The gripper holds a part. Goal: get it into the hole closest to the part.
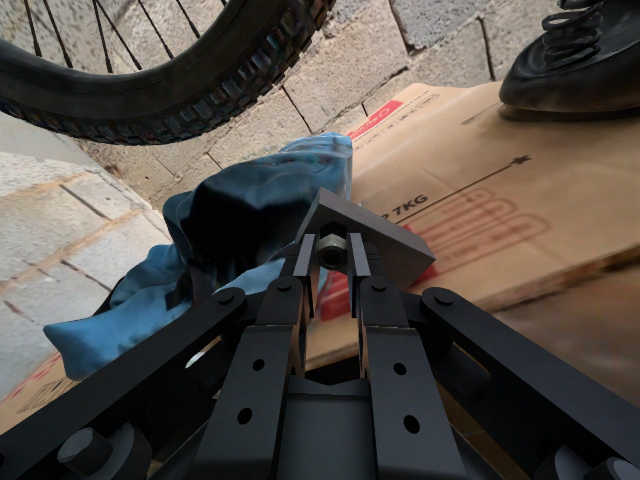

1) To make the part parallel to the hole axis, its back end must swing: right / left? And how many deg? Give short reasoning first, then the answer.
Leading end at [332, 246]
10 mm back along its center line: [332, 257]
If it were straight, that would be at [332, 258]
The difference has a component of 0.3 px left
At about 2.02 px/mm, that's 0.3 / 2.02 = 0.1 mm
Its back end leans asin(0.1 / 10) = 1° that way, so its leading end points right
Answer: Right, 1 degree
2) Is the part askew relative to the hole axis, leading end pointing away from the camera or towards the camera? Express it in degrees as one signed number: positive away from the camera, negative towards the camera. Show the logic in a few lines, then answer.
Leading end at [332, 246]
10 mm back along its center line: [332, 257]
If it were straight, that would be at [332, 258]
The difference has a component of 0.9 px towards the camera
At about 1.62 px/mm, that's 0.9 / 1.62 = 0.6 mm
Its back end leans asin(0.6 / 10) = 3° that way, so its leading end points away from the camera
Answer: 3
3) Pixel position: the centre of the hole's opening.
[333, 235]
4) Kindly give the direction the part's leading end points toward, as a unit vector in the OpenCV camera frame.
[0.05, -0.48, 0.87]
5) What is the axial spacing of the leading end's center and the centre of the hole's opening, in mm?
15.2 mm
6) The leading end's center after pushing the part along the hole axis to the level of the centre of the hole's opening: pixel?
[332, 232]
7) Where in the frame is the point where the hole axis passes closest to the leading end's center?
[333, 249]
